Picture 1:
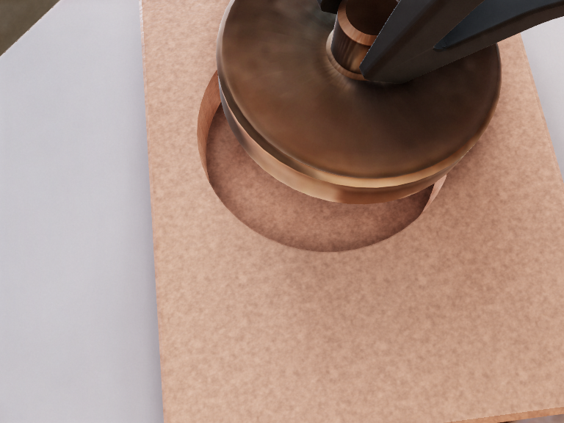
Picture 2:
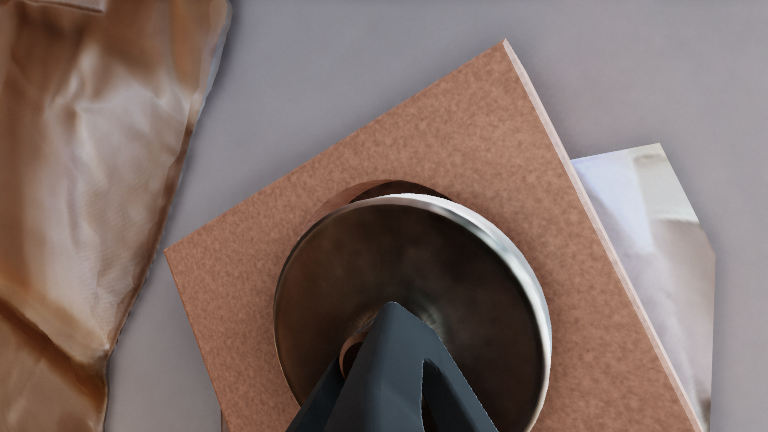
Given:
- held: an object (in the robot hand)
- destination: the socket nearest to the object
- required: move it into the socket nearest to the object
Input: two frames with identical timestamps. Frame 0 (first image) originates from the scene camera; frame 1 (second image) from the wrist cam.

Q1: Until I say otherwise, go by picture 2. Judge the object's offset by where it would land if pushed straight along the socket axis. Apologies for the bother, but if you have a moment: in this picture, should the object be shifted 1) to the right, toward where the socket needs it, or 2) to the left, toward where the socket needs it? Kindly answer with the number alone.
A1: 2

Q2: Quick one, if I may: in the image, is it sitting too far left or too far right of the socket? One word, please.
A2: right

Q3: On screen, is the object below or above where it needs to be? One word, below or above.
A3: below

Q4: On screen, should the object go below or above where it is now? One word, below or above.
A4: above

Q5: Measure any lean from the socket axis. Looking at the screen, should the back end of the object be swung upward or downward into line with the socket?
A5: upward

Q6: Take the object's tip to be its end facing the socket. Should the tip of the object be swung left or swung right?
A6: It should be swung right.

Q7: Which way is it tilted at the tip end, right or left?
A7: left

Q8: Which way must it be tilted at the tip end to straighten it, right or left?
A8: right
